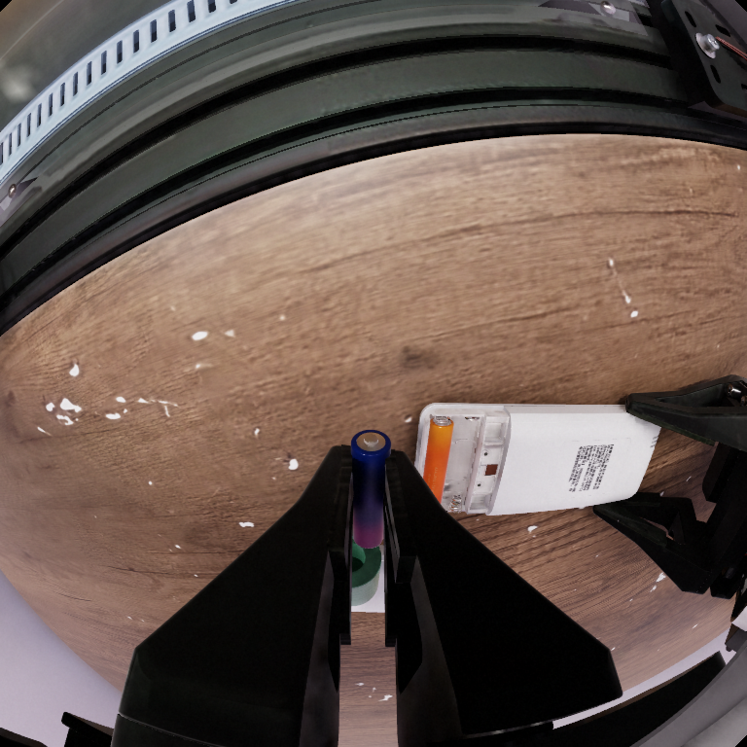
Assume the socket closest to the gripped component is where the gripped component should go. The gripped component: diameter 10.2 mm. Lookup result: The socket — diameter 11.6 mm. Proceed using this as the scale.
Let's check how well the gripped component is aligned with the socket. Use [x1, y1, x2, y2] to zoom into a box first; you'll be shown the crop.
[280, 450, 440, 610]
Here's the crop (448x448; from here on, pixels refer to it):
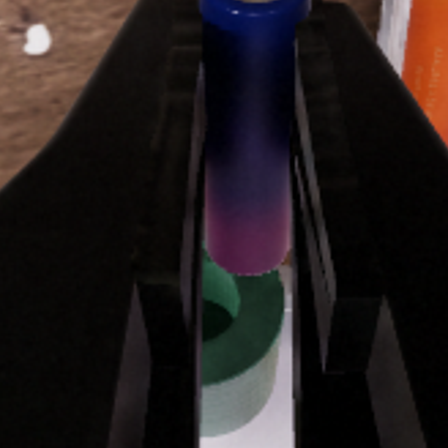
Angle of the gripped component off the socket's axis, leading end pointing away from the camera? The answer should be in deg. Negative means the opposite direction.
-12
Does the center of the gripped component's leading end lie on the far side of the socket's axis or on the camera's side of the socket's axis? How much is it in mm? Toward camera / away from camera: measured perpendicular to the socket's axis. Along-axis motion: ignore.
4 mm to the far side
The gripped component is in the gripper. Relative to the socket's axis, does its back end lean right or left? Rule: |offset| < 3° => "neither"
neither
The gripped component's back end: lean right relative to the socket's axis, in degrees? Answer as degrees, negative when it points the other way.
1
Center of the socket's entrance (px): [192, 300]
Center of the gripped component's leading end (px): [247, 243]
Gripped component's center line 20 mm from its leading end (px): [250, 140]
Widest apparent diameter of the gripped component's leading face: 86 px
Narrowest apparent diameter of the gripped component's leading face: 69 px
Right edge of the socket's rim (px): [239, 298]
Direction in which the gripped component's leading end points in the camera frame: [-0.03, 0.86, 0.51]
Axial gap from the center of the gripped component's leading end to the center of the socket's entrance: 10 mm
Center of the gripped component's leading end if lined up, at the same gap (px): [189, 274]
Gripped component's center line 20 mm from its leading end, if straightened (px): [248, 173]
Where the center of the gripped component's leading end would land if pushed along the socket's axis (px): [246, 271]
